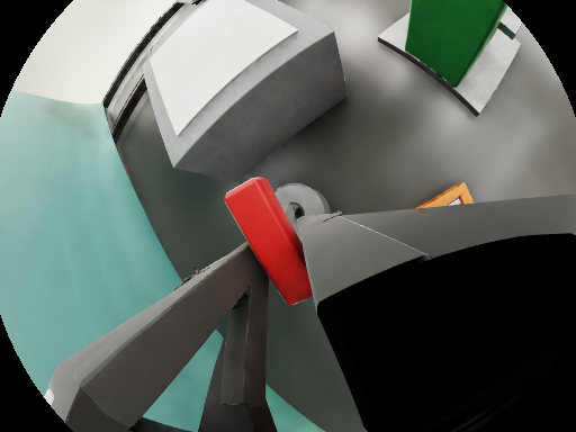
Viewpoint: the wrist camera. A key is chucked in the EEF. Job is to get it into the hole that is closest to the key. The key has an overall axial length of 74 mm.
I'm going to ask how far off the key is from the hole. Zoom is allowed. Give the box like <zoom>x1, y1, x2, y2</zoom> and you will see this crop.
<zoom>220, 140, 340, 260</zoom>
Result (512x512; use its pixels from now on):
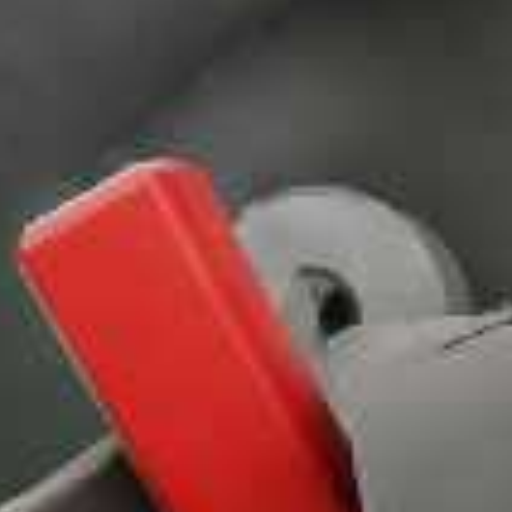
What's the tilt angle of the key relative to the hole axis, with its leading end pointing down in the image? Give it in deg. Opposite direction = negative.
-10
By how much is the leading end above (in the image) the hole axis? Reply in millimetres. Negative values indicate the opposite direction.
+3.1
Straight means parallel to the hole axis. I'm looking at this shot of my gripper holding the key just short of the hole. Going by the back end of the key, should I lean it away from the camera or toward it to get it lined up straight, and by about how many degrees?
Away from the camera, 16°
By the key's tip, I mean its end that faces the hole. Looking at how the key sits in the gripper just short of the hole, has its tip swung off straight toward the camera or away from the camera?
Its tip has swung 16° away from the camera.
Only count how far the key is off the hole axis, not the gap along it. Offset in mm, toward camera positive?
-1.7 mm
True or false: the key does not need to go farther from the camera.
True
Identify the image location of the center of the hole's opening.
[308, 319]
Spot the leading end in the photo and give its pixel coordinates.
[285, 300]
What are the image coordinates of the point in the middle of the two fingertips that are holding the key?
[255, 410]
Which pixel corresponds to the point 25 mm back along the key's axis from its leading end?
[273, 333]
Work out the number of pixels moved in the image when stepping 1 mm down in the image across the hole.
6.2
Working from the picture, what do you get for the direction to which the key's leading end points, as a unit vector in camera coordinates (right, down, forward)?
[0.05, -0.20, 0.98]
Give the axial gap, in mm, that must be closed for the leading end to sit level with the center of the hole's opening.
6.0 mm
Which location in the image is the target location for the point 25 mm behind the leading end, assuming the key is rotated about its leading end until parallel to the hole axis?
[219, 298]
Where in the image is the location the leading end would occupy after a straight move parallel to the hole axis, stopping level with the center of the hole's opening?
[298, 300]
